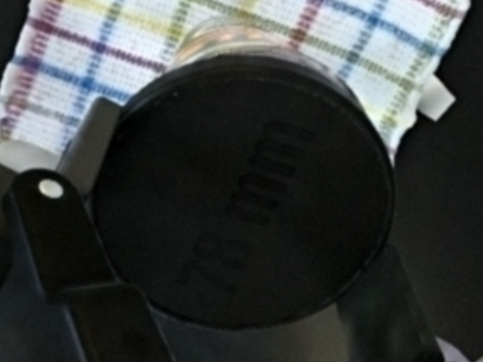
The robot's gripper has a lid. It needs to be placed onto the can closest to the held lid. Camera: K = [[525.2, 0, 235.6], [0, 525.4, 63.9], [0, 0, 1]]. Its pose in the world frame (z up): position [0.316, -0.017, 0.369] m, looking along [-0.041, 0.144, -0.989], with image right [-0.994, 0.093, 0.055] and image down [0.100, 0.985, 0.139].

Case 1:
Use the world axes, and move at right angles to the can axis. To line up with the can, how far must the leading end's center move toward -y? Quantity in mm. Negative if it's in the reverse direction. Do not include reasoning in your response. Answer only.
1
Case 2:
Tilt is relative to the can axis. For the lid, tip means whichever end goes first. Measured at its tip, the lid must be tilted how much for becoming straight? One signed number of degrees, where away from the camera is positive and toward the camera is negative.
+11.4°
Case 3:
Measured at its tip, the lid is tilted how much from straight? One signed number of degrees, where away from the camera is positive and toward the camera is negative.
-11.4°
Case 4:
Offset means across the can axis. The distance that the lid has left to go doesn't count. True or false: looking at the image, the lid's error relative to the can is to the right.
False
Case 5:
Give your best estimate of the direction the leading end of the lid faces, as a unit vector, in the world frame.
[-0.04, -0.20, -0.98]
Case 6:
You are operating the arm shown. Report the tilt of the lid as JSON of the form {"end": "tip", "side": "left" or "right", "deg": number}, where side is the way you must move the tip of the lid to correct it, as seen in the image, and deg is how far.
{"end": "tip", "side": "left", "deg": 3.5}
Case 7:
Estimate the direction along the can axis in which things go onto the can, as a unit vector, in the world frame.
[0.00, 0.00, -1.00]
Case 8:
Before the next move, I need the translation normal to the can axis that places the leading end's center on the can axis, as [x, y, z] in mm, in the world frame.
[-5.0, -0.5, 0.0]
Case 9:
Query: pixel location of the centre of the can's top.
[254, 169]
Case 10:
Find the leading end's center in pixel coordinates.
[240, 193]
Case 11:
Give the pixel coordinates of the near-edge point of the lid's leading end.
[208, 57]
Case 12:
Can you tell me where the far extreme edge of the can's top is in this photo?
[278, 283]
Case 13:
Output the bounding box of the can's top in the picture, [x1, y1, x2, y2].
[128, 45, 375, 286]
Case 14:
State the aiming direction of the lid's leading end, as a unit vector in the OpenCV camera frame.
[-0.03, -0.34, 0.94]
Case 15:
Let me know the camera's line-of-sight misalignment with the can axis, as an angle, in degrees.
19.9°
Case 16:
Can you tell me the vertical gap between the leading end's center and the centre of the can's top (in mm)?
16 mm
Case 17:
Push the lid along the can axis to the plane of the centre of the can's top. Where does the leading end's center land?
[237, 172]
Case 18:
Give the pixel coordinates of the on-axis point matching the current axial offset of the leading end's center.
[259, 189]
